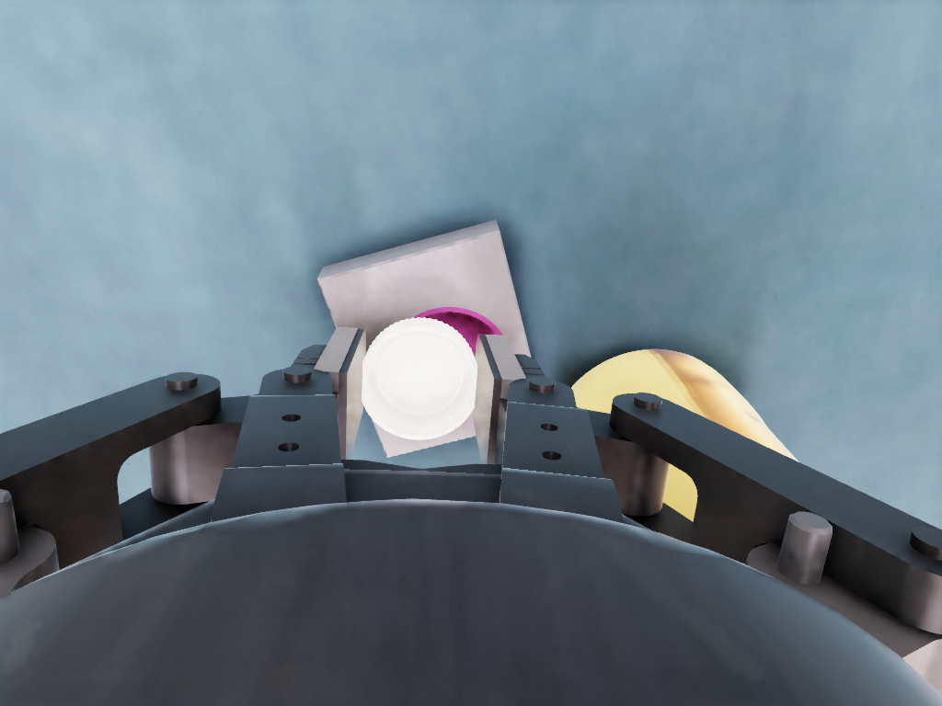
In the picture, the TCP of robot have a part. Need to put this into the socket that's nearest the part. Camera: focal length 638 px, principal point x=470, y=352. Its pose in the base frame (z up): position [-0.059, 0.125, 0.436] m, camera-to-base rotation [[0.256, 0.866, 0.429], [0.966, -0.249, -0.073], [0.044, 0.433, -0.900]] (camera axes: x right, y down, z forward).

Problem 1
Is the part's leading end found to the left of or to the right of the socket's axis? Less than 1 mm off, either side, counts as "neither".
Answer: Left

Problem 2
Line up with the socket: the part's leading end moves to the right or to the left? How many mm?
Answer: Right, 7.7 mm

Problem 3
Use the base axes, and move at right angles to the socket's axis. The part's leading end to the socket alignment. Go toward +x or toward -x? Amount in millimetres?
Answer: +x, 3.9 mm

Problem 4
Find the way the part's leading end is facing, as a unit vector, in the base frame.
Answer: [0.14, -0.06, -0.99]

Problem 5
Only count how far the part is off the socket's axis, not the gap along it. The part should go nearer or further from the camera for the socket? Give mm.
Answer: Further, 1.7 mm.

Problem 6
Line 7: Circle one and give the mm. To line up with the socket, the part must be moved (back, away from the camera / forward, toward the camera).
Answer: Back, away from the camera, 1.7 mm

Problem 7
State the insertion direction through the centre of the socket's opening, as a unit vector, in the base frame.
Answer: [0.00, 0.00, -1.00]

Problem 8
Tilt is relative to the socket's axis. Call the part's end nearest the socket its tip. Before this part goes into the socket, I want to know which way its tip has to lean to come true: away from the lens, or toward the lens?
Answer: Toward the lens

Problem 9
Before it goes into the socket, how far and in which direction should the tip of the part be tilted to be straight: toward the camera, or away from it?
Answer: 9° toward the camera

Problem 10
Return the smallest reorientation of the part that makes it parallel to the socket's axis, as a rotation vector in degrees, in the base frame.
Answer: [4, 8, 0]

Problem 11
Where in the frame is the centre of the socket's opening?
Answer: x=449, y=364

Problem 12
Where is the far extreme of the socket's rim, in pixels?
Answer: x=447, y=412

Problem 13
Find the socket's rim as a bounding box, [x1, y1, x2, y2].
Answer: [392, 312, 505, 412]

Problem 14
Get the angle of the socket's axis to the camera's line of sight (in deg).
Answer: 27 degrees

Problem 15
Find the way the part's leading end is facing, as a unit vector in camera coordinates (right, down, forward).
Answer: [-0.07, -0.29, 0.95]

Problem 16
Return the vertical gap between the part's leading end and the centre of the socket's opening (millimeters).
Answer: 7.2 mm

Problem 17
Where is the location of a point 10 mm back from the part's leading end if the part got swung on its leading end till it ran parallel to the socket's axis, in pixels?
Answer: x=419, y=388

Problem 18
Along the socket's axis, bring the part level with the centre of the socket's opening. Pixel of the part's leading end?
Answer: x=420, y=358

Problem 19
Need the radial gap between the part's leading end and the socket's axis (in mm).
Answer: 7.9 mm
